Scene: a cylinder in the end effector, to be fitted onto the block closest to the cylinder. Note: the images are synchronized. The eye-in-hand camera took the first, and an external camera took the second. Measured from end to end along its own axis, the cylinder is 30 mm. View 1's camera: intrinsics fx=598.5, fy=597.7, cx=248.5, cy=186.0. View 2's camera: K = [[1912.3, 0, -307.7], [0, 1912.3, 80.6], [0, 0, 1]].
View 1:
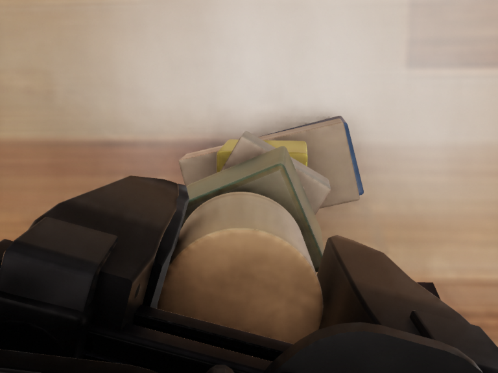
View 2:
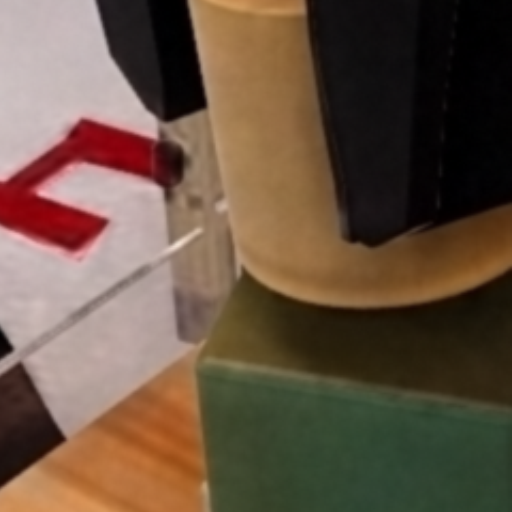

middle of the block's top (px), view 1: [244, 240]
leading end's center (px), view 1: [240, 254]
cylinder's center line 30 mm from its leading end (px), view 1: [240, 308]
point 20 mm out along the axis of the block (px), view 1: [236, 270]
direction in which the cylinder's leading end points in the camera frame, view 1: [-0.01, -0.19, 0.98]
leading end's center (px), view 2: [384, 230]
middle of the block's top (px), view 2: [383, 304]
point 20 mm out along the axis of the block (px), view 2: [374, 129]
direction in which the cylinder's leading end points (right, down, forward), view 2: [0.27, 0.88, 0.38]
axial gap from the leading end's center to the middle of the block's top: 8.6 mm
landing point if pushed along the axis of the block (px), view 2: [387, 303]
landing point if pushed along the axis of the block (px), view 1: [244, 242]
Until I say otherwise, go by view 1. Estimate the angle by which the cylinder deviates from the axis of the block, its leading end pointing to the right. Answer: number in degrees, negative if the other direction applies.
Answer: -5
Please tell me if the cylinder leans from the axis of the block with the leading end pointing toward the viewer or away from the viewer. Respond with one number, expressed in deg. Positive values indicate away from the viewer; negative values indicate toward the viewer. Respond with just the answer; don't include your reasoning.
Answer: 2
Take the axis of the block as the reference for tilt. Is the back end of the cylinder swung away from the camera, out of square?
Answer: No
